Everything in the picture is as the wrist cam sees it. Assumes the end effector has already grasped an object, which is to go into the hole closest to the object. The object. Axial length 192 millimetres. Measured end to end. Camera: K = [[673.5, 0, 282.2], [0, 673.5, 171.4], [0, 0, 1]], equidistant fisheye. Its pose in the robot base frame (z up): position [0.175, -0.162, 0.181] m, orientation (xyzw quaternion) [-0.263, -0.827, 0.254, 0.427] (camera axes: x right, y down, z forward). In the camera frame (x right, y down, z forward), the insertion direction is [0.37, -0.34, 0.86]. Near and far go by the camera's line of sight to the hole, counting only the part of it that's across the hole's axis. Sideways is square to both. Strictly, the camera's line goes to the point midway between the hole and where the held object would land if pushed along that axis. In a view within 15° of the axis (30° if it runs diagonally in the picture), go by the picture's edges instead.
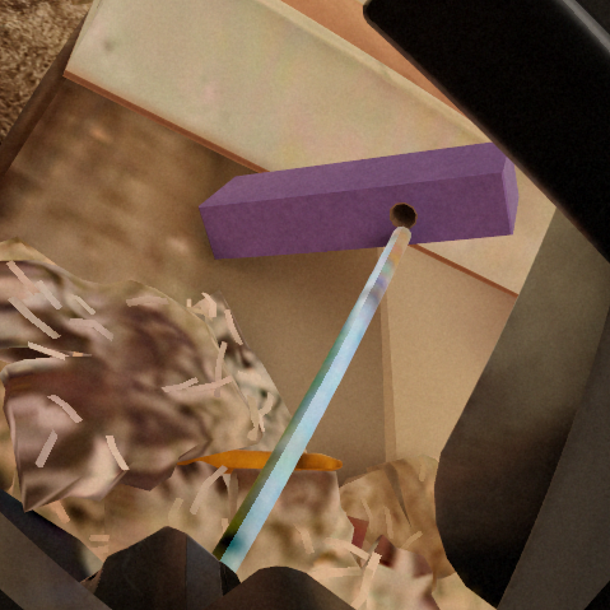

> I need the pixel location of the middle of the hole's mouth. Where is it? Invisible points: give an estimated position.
(403,216)
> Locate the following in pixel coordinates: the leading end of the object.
(403,232)
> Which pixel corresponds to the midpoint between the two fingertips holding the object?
(198,574)
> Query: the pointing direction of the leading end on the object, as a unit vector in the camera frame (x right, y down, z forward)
[0.36, -0.32, 0.88]
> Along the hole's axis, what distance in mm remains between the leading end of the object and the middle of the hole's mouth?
1.9 mm
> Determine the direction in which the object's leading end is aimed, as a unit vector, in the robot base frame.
[-0.98, -0.17, -0.03]
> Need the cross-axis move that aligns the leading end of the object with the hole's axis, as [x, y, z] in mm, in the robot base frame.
[0.7, -4.2, 3.9]
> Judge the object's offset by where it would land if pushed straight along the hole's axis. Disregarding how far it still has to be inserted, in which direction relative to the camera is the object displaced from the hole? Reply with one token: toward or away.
away
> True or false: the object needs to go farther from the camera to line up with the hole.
False
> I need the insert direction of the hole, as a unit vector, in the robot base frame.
[-0.98, -0.18, 0.00]
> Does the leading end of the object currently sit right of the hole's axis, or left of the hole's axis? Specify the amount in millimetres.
right, 2.8 mm
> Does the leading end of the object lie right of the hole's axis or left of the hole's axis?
right
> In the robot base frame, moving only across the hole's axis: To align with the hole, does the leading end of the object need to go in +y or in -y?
-y
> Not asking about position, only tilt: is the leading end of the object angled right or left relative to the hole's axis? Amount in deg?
0°
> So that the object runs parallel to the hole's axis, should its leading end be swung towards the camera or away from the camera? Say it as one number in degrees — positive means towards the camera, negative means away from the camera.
2
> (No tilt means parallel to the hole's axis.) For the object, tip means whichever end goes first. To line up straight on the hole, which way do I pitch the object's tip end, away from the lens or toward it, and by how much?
Toward the lens, 2°
